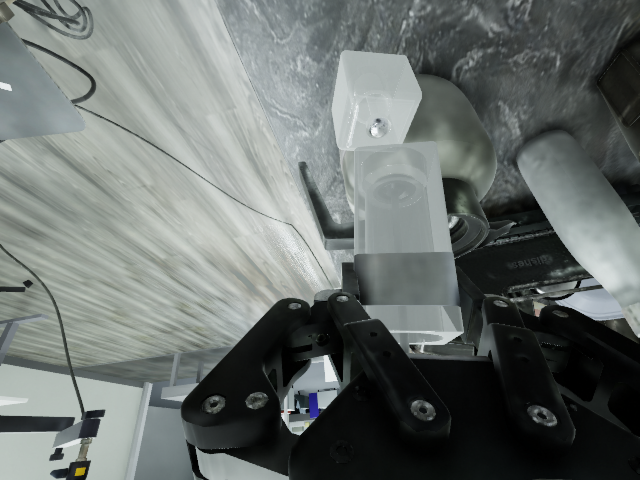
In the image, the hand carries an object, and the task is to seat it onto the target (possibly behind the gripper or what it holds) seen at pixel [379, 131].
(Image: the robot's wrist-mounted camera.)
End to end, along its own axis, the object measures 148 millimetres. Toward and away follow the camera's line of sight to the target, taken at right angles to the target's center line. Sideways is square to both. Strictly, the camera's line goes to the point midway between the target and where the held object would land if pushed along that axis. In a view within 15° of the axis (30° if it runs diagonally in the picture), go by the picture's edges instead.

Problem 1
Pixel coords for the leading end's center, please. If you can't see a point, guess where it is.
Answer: (392, 168)
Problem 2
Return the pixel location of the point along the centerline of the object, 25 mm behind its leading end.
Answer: (395, 202)
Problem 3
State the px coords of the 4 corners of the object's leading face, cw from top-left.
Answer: (353, 146), (437, 139), (426, 187), (358, 191)
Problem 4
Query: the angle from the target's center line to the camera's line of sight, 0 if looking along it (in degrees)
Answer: 41°
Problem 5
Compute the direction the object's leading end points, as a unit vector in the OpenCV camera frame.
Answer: [0.04, -0.91, 0.42]
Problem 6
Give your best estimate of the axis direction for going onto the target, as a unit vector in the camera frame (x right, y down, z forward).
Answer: [-0.07, -0.84, 0.54]
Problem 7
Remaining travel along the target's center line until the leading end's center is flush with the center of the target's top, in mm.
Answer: 22.4 mm
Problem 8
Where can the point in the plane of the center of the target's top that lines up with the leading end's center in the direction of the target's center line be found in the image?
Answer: (386, 144)
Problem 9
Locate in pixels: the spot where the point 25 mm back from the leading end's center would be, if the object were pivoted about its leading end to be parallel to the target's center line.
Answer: (401, 198)
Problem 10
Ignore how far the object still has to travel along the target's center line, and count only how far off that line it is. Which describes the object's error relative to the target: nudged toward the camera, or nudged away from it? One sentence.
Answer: It's nudged away from the camera.
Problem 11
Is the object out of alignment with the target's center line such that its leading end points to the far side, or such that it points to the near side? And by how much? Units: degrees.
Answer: near side, 5°
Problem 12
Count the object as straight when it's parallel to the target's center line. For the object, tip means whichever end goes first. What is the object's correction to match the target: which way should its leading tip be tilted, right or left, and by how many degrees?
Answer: Left, 9 degrees
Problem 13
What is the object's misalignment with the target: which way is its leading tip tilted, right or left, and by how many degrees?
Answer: Right, 9 degrees
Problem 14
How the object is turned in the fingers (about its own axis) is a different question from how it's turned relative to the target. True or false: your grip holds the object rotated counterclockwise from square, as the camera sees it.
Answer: True
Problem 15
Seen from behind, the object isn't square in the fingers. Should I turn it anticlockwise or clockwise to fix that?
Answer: clockwise
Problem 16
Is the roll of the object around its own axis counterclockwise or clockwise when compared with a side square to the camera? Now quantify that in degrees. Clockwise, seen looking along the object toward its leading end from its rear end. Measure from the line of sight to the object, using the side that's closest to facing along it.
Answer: clockwise, 5°
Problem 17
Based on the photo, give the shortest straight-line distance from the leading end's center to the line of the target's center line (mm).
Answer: 13.3 mm
